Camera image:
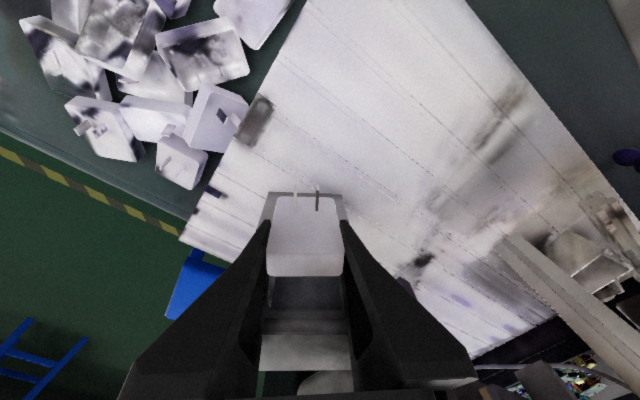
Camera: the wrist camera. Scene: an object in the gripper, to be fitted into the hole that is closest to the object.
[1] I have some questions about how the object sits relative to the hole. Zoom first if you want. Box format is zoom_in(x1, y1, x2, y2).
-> zoom_in(180, 180, 390, 390)
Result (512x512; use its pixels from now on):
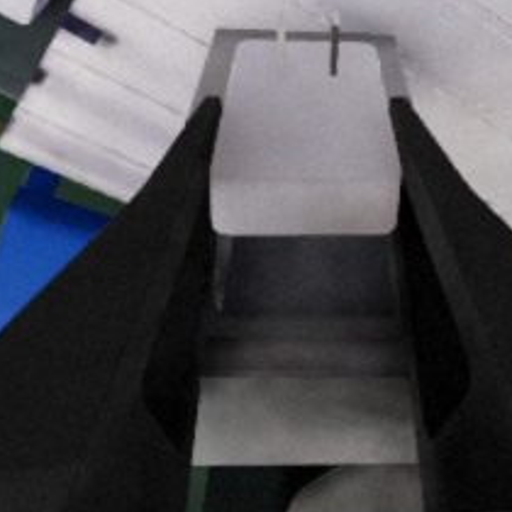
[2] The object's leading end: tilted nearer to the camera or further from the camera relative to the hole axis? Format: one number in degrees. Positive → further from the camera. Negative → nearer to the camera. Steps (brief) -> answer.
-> If it were straight, the object would be seen about 50° from end-on
It's seen about 50° from end-on
Its tail end leans 50 - 50 = 0°
So: 0
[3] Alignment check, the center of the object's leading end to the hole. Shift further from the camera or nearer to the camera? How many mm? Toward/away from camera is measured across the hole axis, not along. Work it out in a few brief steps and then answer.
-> Leading end at (305, 147), hole at (312, 213)
Gap along the axis ≈ 19.6 mm
Pushed straight in, it lands at (302, 206)
Its miss has a component of 6.3 px further from the camera
Scale that way ≈ 2.94 px/mm
Offset = 6.3 / 2.94 = 2.1 mm
So: 2.1 mm nearer
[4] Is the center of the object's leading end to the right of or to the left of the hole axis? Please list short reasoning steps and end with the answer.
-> Leading end at (305, 147), hole at (312, 213)
Gap along the axis ≈ 19.6 mm
Pushed straight in, it lands at (302, 206)
Its miss has a component of 9.8 px to the left
Scale that way ≈ 3.91 px/mm
Offset = 9.8 / 3.91 = 2.5 mm
So: Left
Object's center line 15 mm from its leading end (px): (307, 96)
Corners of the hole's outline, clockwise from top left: (242, 138), (381, 142), (408, 317), (211, 315)
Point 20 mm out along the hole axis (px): (315, 152)
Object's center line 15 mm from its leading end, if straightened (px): (307, 96)
